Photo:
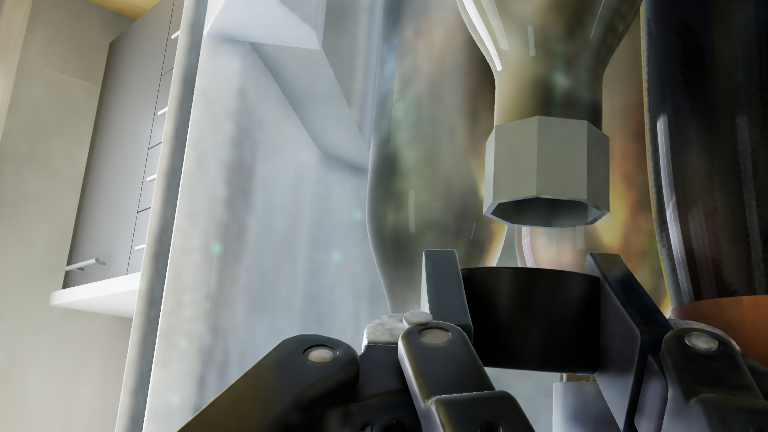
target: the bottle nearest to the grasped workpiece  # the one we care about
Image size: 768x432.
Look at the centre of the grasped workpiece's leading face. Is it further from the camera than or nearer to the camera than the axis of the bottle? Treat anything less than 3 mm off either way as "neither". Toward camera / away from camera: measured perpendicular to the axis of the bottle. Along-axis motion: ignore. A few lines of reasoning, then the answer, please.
Leading end at x=527, y=274, bottle at x=543, y=214
Gap along the axis ≈ 11.3 mm
Pushed straight on, it lands at x=528, y=223
Its miss has a component of 9.3 px further from the camera
Scale that way ≈ 1.23 px/mm
Offset = 9.3 / 1.23 = 7.6 mm
So: further
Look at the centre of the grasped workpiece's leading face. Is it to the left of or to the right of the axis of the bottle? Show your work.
Leading end at x=527, y=274, bottle at x=543, y=214
Gap along the axis ≈ 11.3 mm
Pushed straight on, it lands at x=528, y=223
Its miss has a component of 15.5 px to the left
Scale that way ≈ 4.81 px/mm
Offset = 15.5 / 4.81 = 3.2 mm
So: left
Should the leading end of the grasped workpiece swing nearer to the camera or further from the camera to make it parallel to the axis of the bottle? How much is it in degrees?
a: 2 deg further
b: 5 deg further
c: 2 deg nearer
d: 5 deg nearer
b
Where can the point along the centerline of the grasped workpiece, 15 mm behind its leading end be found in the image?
x=524, y=345
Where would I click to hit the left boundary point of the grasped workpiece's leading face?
x=454, y=270
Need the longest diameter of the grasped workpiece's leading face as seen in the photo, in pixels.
148
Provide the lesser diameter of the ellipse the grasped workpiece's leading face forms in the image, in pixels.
14
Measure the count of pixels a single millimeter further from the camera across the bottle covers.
1.3
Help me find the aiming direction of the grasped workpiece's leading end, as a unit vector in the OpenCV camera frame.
[0.07, -0.98, 0.16]
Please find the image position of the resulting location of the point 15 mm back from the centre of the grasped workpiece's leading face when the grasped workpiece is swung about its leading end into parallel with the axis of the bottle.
x=526, y=345
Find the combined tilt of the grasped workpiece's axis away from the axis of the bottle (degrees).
6
